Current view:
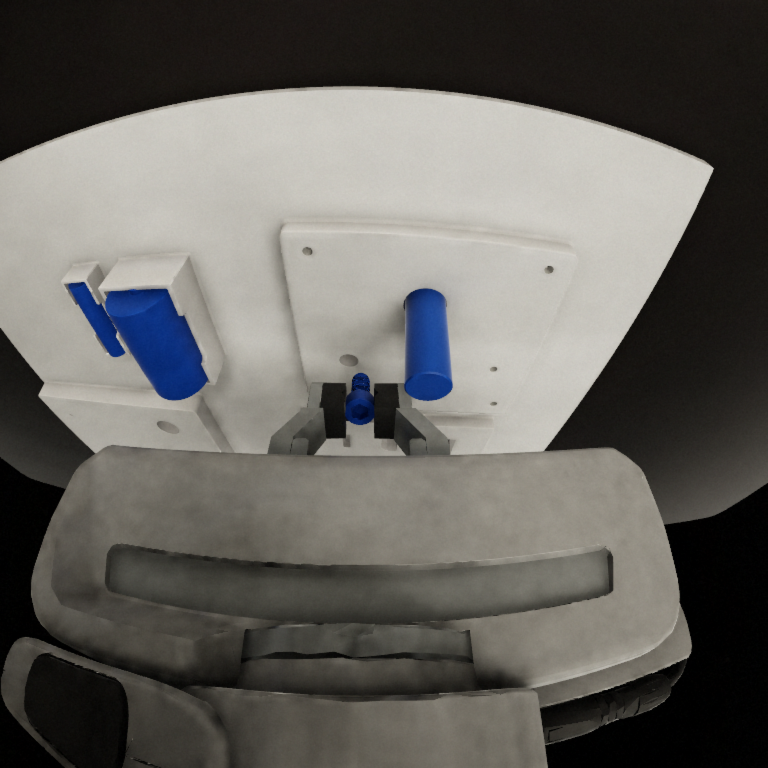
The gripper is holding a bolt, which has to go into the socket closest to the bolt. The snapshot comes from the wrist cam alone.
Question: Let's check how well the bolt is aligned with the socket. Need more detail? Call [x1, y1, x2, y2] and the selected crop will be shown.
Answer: [300, 330, 420, 450]
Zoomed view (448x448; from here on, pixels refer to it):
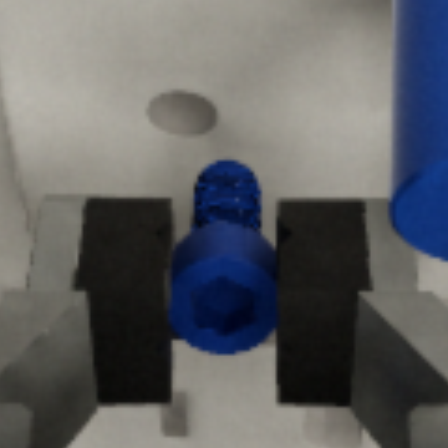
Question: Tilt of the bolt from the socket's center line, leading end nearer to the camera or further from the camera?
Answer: Further
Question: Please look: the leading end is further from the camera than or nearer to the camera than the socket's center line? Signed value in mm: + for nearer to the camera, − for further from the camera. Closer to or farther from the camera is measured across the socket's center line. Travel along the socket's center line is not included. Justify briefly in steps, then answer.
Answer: Leading end at (227, 189), socket at (182, 115)
Gap along the axis ≈ 7.9 mm
Pushed straight in, it lands at (232, 140)
Its miss has a component of 19.0 px further from the camera
Scale that way ≈ 4.97 px/mm
Offset = 19.0 / 4.97 = 3.8 mm
Final answer: -3.8
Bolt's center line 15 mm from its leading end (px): (225, 248)
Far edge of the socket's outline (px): (180, 137)
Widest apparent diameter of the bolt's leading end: 66 px
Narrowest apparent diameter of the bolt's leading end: 58 px
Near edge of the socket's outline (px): (184, 92)
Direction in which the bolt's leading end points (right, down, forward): [-0.04, -0.47, 0.88]
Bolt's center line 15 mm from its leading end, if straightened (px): (217, 289)
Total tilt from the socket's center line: 26 degrees
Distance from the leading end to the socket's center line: 7.7 mm
